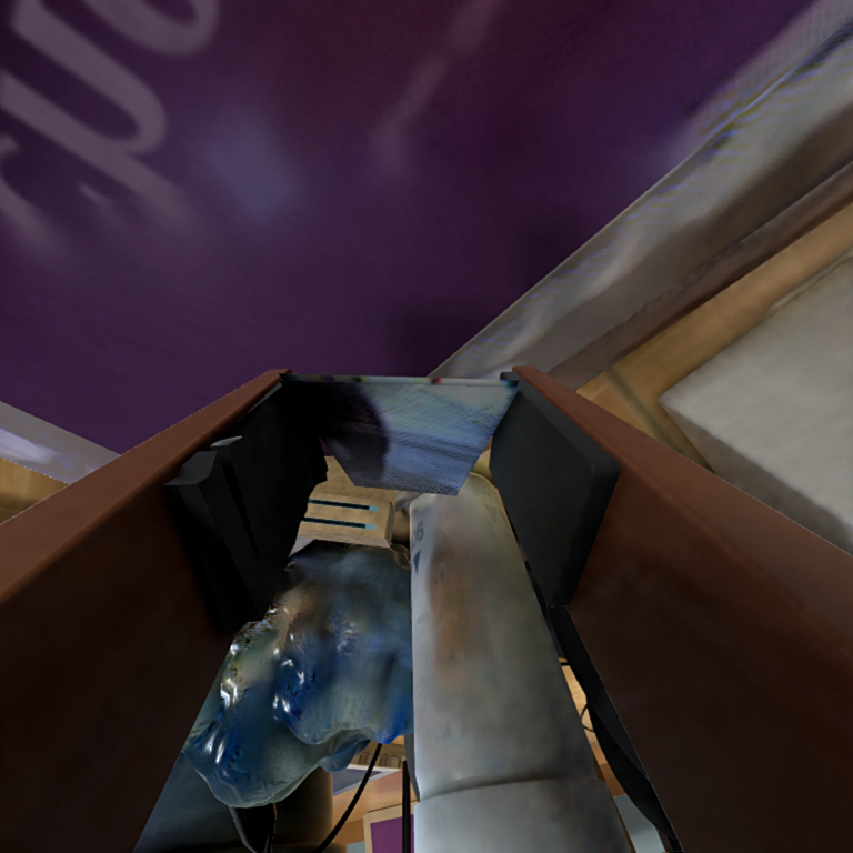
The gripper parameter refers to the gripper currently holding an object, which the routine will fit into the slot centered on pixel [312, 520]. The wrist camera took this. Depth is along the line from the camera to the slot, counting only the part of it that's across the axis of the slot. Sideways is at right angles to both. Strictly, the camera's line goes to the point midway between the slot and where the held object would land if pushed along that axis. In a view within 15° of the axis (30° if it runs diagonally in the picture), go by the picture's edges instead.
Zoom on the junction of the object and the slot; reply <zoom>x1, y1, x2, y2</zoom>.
<zoom>220, 130, 660, 570</zoom>
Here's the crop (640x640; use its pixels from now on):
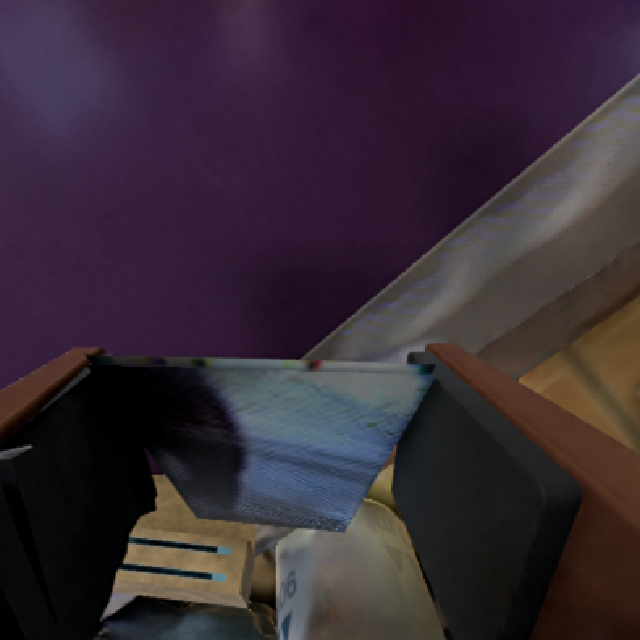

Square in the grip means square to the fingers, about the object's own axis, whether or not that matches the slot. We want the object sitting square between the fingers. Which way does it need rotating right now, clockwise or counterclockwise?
It needs rotating counterclockwise, by 7°.

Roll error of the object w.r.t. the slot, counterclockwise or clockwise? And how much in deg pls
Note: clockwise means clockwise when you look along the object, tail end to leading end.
2° counterclockwise

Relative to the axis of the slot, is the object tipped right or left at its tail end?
Left

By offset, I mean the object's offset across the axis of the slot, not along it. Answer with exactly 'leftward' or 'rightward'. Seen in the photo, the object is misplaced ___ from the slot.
rightward

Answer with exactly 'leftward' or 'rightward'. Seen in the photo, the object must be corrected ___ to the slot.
leftward

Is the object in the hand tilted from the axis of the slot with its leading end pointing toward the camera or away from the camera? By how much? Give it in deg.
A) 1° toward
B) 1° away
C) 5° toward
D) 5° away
D
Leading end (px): x=271, y=524
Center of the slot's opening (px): x=135, y=567
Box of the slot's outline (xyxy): [59, 555, 211, 579]
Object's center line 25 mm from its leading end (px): x=269, y=503
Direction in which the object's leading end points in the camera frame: [-0.05, 0.41, 0.91]
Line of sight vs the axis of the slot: 21°
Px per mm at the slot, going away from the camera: 3.3
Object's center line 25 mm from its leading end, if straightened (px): x=269, y=493
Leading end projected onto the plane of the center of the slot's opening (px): x=271, y=527
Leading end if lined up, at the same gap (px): x=131, y=565
